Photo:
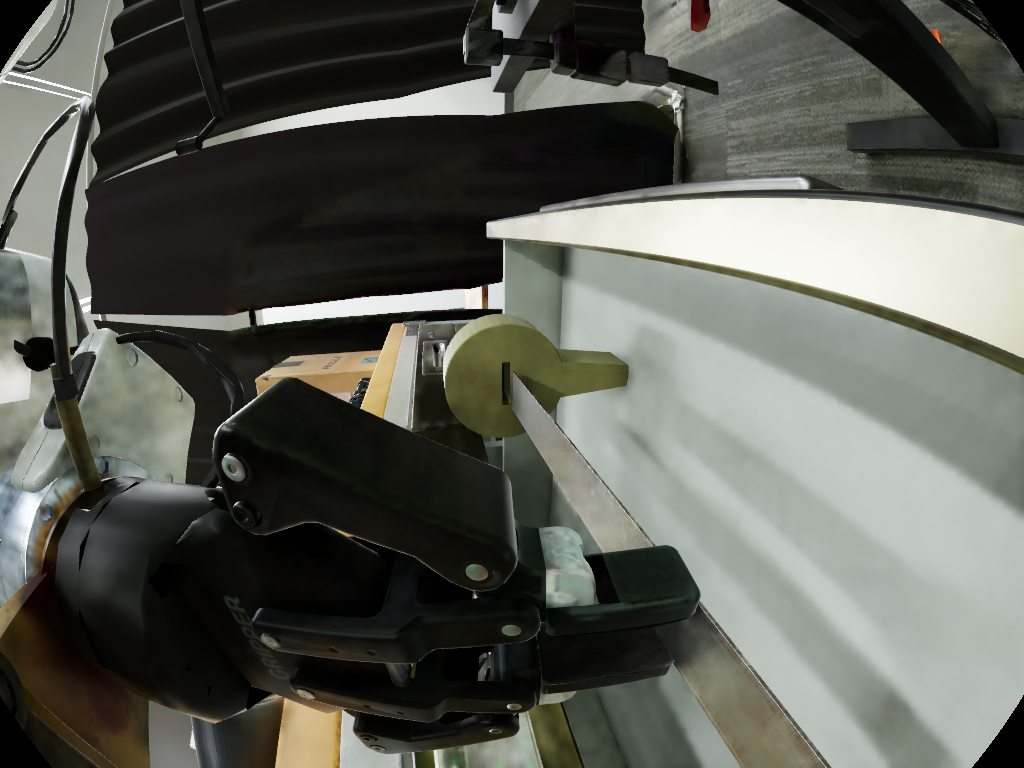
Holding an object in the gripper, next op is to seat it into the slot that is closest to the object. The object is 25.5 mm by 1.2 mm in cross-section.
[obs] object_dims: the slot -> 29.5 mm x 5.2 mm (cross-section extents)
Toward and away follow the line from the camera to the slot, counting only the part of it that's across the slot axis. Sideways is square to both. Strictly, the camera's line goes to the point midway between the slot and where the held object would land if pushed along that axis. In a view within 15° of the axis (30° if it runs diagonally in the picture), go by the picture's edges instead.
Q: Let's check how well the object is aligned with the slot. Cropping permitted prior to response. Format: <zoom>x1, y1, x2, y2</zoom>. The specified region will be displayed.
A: <zoom>470, 310, 620, 460</zoom>
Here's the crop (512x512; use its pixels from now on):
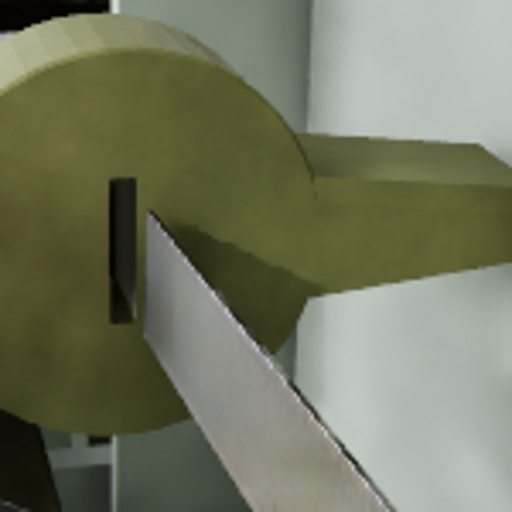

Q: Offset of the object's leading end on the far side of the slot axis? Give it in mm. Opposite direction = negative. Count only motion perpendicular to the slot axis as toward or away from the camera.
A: 4.8

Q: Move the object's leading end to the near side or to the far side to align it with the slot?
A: near side

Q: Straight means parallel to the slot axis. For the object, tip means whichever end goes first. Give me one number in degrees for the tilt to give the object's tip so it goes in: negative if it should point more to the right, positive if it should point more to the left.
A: -3°

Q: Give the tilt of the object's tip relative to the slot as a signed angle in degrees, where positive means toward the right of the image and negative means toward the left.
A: -3°

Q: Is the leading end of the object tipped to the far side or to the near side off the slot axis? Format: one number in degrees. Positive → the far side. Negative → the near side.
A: 1
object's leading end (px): (147, 273)
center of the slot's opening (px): (122, 252)
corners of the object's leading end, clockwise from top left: (146, 209), (152, 209), (149, 336), (143, 336)
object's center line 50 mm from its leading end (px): (221, 378)
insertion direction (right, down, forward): [-0.19, -0.35, 0.92]
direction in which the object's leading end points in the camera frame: [-0.23, -0.32, 0.92]
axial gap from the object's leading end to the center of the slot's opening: 3.4 mm
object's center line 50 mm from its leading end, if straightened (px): (208, 390)
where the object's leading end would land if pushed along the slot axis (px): (144, 267)
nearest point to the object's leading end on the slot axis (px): (126, 258)
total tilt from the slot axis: 3°
